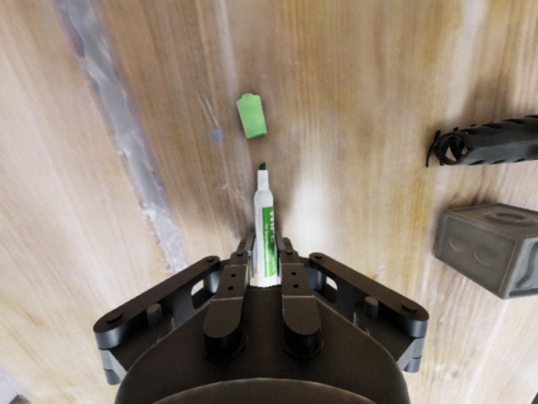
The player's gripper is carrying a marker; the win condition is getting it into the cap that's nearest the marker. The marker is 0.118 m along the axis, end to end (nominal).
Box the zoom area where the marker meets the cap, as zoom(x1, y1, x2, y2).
zoom(200, 90, 310, 200)
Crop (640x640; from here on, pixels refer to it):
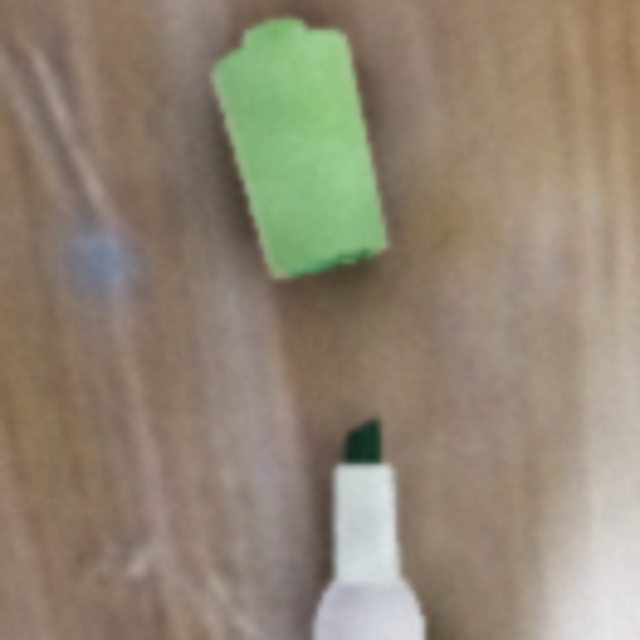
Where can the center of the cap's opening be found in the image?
(329, 261)
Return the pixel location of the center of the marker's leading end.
(367, 417)
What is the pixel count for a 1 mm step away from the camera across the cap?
0.7
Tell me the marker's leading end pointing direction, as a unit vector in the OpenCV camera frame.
[-0.03, -0.98, -0.20]
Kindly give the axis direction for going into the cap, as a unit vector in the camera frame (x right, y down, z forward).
[-0.24, -0.92, -0.30]
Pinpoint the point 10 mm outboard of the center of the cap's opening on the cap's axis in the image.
(349, 340)
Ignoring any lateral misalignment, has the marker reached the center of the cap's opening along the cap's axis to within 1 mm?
No
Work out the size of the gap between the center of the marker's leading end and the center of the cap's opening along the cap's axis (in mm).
21 mm
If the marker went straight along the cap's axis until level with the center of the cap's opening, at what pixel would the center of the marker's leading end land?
(330, 265)
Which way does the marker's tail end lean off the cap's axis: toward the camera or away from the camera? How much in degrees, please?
Toward, 6.0 deg
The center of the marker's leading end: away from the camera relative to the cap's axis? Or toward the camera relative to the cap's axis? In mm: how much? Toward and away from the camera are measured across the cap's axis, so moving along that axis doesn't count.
Unclear from this view: somewhere between 13 mm toward and 16 mm away. I'd look again from closer, or from another side.
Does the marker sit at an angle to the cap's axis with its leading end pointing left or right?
Right
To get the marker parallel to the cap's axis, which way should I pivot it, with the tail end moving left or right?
Right
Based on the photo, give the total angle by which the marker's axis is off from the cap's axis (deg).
13.6 deg
